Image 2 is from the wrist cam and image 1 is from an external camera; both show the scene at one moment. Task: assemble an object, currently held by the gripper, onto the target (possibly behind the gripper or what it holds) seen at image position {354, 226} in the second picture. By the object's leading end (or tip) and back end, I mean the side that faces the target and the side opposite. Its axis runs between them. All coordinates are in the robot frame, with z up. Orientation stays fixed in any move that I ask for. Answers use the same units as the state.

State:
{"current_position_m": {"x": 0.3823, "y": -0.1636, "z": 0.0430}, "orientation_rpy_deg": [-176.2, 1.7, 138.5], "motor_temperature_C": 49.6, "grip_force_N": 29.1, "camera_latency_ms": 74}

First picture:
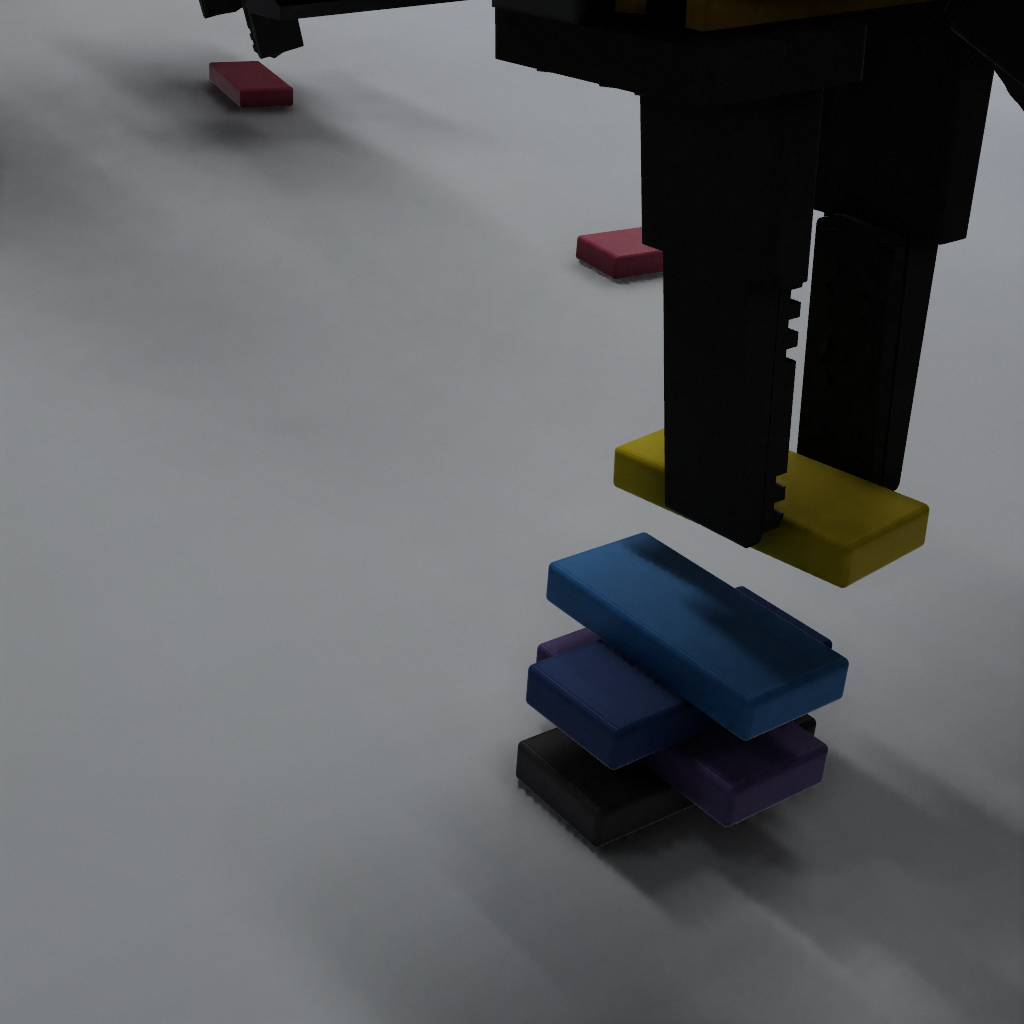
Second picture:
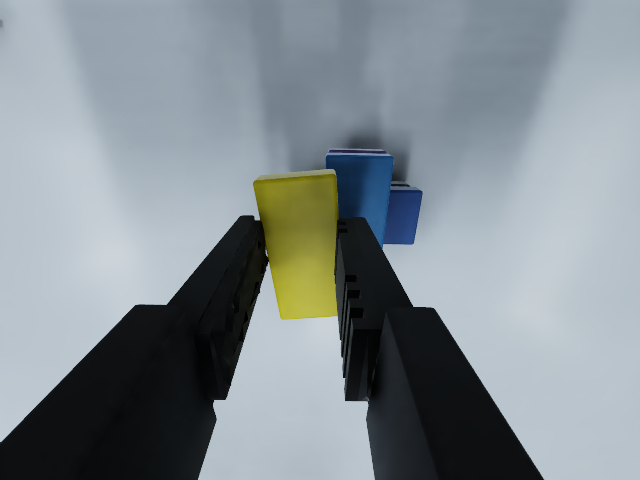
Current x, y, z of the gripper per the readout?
{"x": 0.3823, "y": -0.1636, "z": 0.0430}
